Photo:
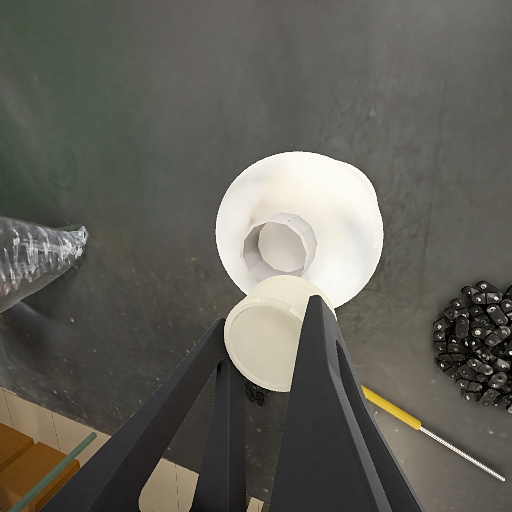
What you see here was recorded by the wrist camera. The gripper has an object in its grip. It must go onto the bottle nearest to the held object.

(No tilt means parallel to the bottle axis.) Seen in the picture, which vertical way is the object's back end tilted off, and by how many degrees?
Up, 3°
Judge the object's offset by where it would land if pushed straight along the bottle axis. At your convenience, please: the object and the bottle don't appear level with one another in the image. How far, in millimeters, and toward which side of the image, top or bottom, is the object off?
Toward the bottom, 25.6 mm
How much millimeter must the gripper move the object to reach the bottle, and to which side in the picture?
10.2 mm to the left
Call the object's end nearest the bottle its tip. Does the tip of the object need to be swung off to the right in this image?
No.
